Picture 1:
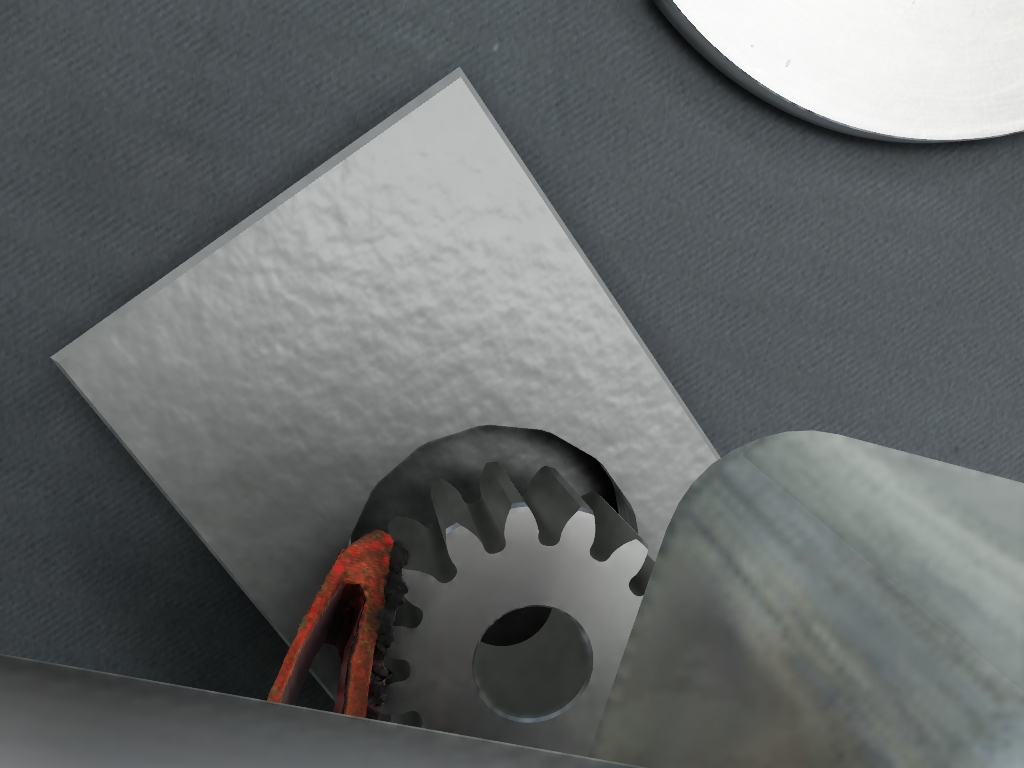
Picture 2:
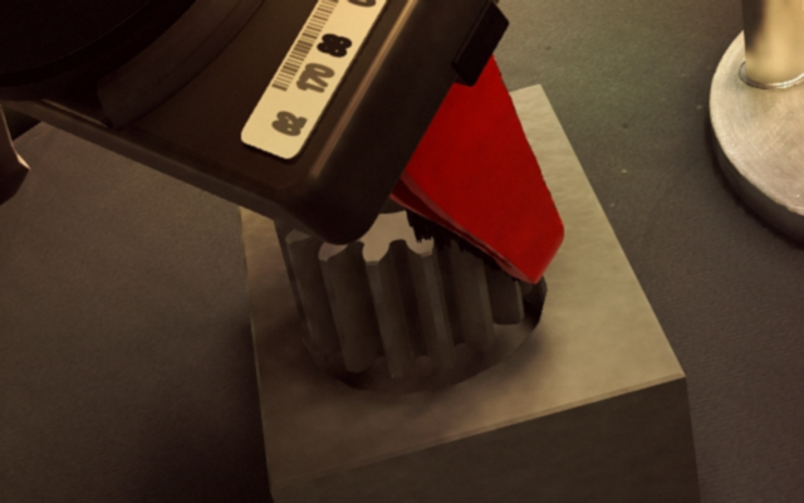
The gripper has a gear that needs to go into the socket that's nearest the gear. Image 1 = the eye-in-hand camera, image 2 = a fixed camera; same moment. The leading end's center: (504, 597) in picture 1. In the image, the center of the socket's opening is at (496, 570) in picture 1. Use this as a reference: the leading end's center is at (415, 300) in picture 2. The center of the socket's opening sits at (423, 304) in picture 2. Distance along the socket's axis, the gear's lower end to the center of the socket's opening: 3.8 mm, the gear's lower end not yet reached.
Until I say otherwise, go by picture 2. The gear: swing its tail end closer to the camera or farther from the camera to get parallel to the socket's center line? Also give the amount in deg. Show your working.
Leading end at (415, 300)
20 mm back along its center line: (397, 211)
If it were straight, that would be at (392, 213)
The difference has a component of 1.1 px farther from the camera
At about 3.34 px/mm, that's 1.1 / 3.34 = 0.3 mm
Its tail end leans asin(0.3 / 20) = 1° that way, so its leading end points closer to the camera
Final answer: 1° closer

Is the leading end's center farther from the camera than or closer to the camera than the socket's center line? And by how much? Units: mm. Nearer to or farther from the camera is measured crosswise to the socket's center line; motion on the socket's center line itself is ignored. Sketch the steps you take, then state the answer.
Picture 2: leading end at (415, 300), socket at (423, 304)
Picture 1: leading end at (504, 597), socket at (496, 570)
Let g be the gap along the axis, d the offset away from picture 2's camera, and s the offset to the right in picture 2
s ≈ -1.0 mm
In picture 2 it looks 1.1 mm out along the axis: 0.77 g + 0.64 d = 1.1
In picture 1 it looks 4.2 mm out along the axis: 0.37 g - 0.88 d - 0.3 s = 4.2
Solving: g = 3.8 mm, d = -2.8 mm
Final answer: 2.8 mm closer

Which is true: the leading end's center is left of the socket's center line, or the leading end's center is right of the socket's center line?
Left

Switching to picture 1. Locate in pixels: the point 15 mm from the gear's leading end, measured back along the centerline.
(520, 634)

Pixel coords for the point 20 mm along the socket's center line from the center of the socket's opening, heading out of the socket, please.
(512, 622)

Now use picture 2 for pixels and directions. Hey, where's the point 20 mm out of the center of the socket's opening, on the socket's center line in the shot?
(400, 220)

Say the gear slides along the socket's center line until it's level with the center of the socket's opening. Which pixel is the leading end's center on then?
(420, 315)

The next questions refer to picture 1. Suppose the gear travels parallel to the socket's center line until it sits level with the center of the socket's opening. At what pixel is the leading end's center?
(501, 588)
